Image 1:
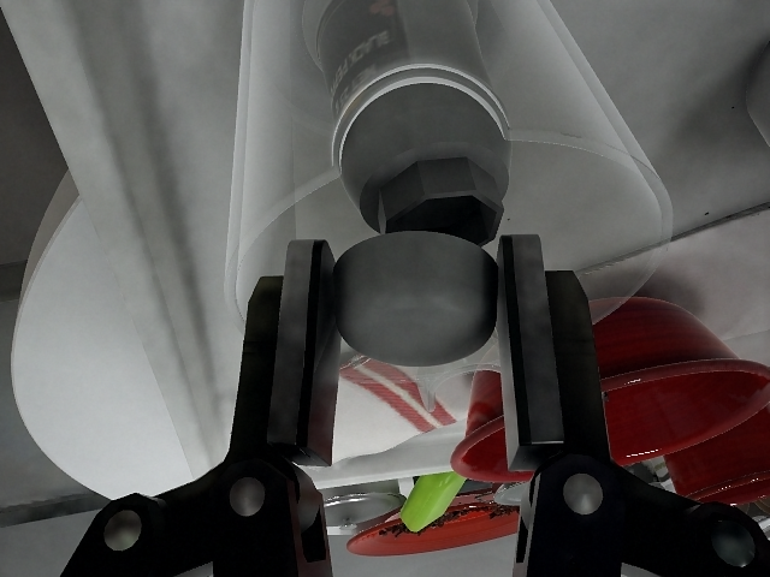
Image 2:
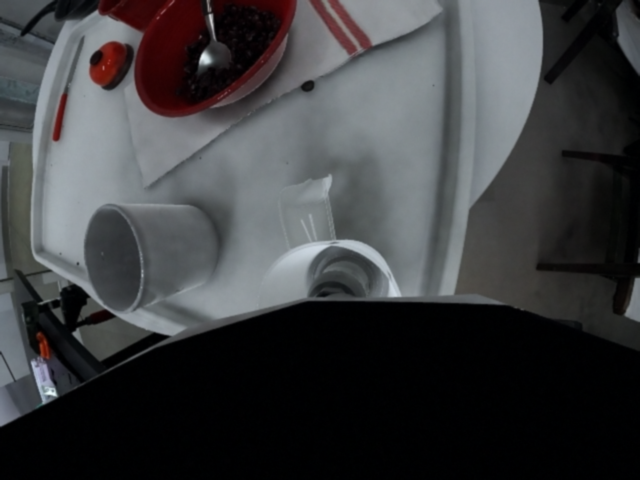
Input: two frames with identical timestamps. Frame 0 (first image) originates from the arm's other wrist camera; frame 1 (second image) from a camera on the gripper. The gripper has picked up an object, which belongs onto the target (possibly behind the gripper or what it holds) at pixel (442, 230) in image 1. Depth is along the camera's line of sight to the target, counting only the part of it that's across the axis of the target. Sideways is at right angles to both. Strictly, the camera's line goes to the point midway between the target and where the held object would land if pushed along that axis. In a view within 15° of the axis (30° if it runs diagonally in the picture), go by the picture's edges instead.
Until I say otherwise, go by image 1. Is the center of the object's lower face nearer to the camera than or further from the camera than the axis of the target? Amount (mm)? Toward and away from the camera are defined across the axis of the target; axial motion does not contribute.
Nearer, 3 mm
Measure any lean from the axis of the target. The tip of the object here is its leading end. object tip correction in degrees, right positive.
-10
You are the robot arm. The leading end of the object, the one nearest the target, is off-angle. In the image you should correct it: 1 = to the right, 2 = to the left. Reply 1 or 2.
2
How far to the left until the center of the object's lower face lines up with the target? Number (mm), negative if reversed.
-7
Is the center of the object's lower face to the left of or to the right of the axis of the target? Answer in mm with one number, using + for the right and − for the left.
-7
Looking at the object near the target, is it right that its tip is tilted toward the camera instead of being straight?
No
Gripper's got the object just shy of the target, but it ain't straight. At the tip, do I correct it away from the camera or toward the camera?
Toward
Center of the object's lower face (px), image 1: [415, 281]
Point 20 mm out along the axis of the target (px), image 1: [464, 318]
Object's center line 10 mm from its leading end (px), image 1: [415, 328]
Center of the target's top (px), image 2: [329, 311]
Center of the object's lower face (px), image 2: [339, 321]
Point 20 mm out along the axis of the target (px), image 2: [322, 324]
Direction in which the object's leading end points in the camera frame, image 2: [0.04, -0.10, 0.99]
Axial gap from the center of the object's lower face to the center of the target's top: 12 mm
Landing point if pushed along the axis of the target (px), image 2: [343, 313]
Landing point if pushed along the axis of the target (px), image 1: [405, 231]
